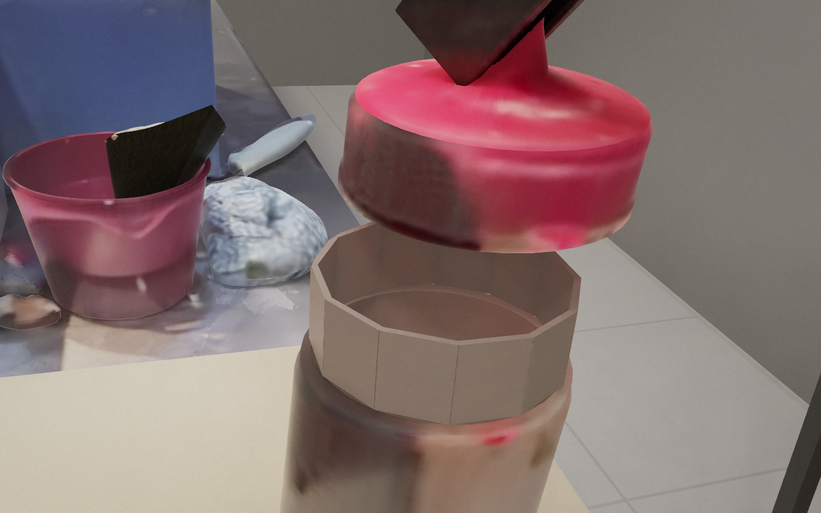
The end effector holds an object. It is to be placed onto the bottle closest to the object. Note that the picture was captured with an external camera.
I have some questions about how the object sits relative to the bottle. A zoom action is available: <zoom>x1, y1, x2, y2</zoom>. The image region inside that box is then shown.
<zoom>170, 3, 680, 513</zoom>
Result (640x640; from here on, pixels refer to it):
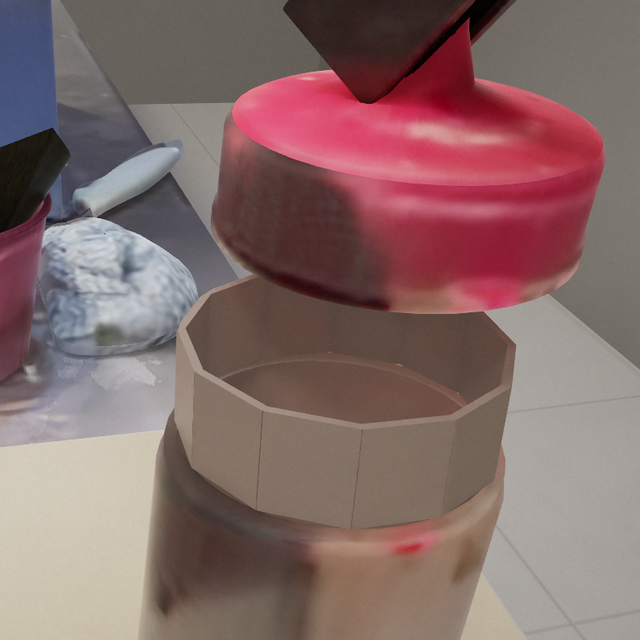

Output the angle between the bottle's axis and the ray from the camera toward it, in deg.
63

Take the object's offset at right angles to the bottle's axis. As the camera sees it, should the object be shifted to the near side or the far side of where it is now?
the near side

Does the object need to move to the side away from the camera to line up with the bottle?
No

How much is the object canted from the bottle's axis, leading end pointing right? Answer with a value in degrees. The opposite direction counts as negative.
1

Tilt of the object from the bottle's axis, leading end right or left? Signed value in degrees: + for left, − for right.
-1

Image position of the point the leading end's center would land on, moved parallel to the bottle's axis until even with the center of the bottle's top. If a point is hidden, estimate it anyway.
(385, 304)

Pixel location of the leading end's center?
(394, 228)

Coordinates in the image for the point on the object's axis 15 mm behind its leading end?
(403, 142)

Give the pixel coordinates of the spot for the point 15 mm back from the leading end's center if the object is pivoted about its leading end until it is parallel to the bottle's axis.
(405, 141)

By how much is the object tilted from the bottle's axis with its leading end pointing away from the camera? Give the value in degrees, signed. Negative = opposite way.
1

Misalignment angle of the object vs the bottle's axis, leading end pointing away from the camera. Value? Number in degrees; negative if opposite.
1

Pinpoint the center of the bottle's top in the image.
(348, 335)
